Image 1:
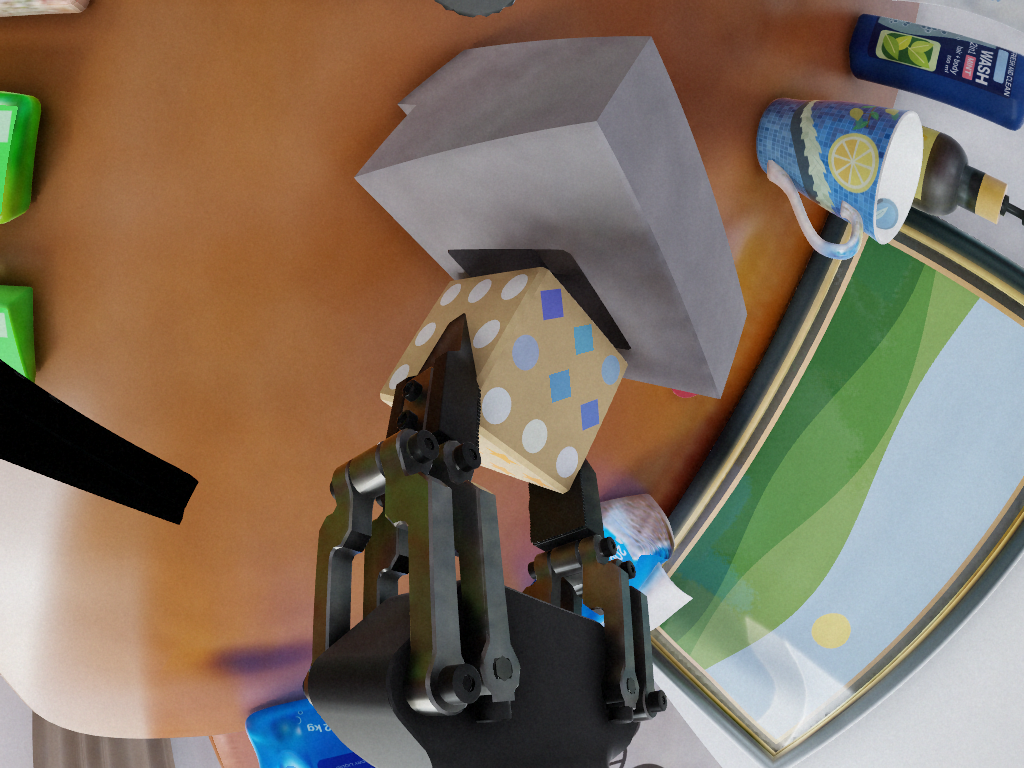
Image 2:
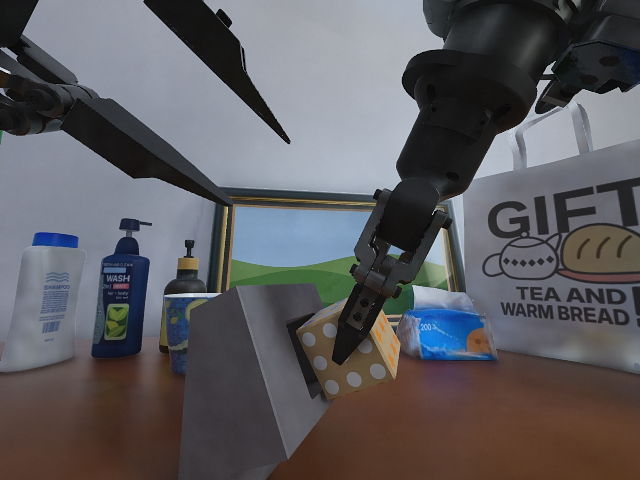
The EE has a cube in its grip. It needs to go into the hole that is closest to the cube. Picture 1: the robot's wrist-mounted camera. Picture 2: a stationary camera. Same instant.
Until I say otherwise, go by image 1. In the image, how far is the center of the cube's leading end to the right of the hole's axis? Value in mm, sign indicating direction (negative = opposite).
3
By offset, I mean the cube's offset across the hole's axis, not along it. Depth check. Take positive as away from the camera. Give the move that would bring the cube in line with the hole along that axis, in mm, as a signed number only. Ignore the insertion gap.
-9
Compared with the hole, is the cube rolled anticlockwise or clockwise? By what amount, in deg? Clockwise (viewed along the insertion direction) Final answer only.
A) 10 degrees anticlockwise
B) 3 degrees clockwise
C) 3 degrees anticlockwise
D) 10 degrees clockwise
A
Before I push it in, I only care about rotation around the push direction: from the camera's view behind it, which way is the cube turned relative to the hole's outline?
Counterclockwise
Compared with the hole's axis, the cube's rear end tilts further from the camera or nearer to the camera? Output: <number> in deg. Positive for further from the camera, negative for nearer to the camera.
-3
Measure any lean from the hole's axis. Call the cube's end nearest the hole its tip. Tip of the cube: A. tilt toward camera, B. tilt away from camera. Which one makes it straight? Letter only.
A
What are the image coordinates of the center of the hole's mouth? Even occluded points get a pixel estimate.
[539, 299]
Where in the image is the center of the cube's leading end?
[538, 318]
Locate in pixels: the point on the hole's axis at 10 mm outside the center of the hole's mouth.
[527, 322]
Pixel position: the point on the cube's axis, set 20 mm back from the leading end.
[513, 363]
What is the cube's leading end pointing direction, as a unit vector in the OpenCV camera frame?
[0.45, -0.84, 0.30]
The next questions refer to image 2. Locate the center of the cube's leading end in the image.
[322, 350]
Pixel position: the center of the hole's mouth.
[313, 349]
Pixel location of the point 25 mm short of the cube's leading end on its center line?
[349, 339]
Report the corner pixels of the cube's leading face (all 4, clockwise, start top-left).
[293, 332], [319, 310], [346, 365], [327, 402]
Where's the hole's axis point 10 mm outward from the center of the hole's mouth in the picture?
[324, 345]
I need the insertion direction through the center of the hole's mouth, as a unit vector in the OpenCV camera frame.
[-0.85, 0.45, 0.29]
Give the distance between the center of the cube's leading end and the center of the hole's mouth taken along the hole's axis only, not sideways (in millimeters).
3 mm
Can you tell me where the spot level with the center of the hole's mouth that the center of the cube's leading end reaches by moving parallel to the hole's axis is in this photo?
[319, 351]
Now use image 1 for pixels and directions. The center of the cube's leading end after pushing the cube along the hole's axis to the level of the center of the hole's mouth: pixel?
[542, 311]
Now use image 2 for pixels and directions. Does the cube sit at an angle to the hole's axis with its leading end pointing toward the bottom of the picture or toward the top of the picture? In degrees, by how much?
down, 1 degree
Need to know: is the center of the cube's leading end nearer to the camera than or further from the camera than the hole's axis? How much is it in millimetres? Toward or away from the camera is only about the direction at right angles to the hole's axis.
further, 8 mm
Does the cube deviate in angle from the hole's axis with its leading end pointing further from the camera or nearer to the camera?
further
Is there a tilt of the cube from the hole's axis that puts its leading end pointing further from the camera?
yes
